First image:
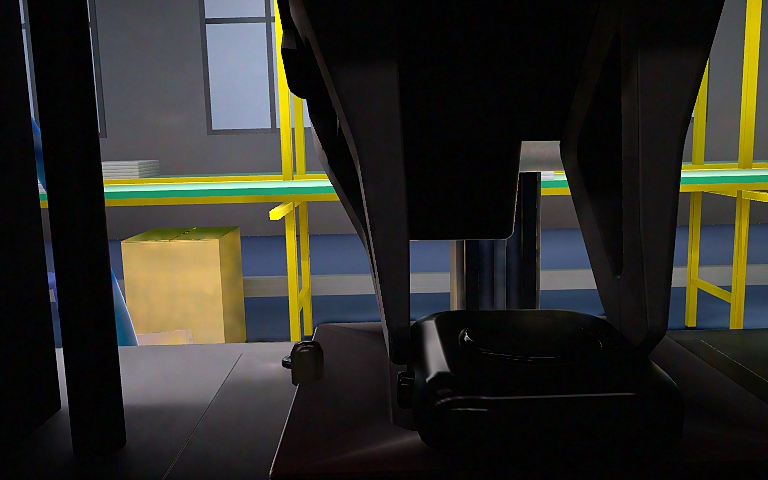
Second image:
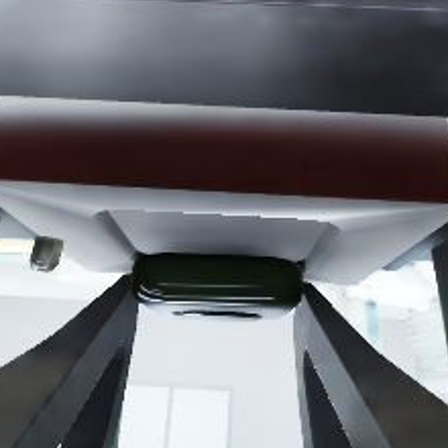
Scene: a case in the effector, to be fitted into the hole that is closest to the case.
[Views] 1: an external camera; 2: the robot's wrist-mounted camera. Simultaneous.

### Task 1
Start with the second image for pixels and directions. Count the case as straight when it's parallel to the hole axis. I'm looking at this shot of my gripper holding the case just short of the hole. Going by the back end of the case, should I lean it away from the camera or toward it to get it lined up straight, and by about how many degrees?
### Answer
Toward the camera, 2°
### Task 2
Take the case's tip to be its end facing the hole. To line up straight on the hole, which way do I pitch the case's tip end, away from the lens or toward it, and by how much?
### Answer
Away from the lens, 2°
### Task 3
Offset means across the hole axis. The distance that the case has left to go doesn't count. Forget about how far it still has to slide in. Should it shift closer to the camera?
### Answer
Yes
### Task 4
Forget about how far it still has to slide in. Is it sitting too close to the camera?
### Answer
No
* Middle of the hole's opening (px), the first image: [506, 371]
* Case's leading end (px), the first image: [525, 399]
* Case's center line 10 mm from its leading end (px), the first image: [527, 342]
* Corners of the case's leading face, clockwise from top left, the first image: [405, 354], [596, 352], [703, 465], [420, 469]
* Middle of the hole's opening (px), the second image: [218, 249]
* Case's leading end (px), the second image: [219, 270]
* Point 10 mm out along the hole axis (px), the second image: [215, 297]
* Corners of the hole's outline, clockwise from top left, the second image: [80, 207], [351, 221], [307, 276], [133, 267]
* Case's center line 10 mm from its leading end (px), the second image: [217, 312]
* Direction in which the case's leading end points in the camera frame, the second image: [0.03, -0.88, 0.48]
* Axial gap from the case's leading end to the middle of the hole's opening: 1.2 mm
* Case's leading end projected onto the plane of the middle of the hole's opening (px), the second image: [219, 265]
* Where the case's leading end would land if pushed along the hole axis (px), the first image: [525, 406]
